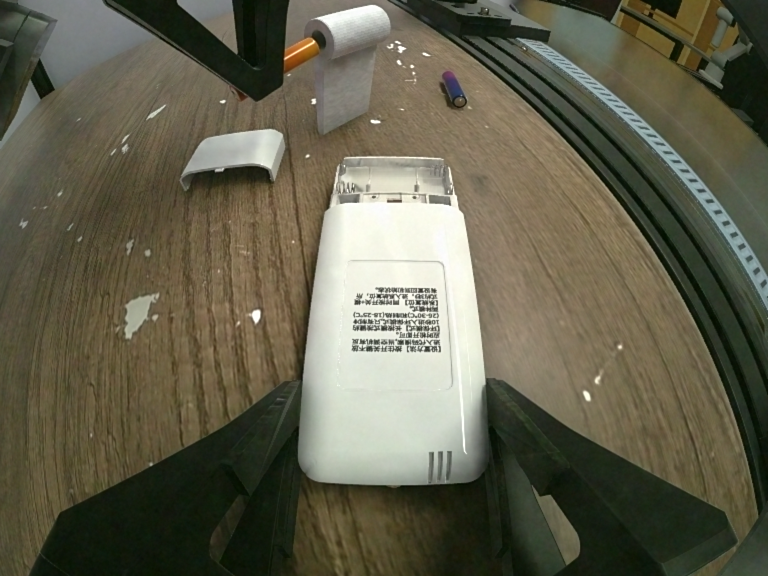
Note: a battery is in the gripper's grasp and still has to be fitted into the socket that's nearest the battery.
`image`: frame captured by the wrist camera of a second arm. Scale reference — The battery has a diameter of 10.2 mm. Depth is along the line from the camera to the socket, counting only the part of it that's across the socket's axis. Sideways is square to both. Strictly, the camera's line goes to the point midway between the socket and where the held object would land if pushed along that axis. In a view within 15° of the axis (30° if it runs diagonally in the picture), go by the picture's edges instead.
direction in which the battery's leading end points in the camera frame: [0.71, -0.67, 0.19]
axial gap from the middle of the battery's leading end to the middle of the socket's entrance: 3.5 mm
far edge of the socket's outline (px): x=312, y=42

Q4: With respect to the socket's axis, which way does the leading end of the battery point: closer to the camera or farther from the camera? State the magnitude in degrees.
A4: 8° closer

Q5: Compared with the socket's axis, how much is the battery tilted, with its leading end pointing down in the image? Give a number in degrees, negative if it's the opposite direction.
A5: -8

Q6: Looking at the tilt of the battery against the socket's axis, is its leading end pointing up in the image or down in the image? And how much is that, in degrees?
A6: 8° up
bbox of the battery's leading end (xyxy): [307, 37, 320, 55]
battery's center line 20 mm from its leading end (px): x=278, y=65
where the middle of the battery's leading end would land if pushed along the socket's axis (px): x=319, y=44
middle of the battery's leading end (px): x=313, y=46
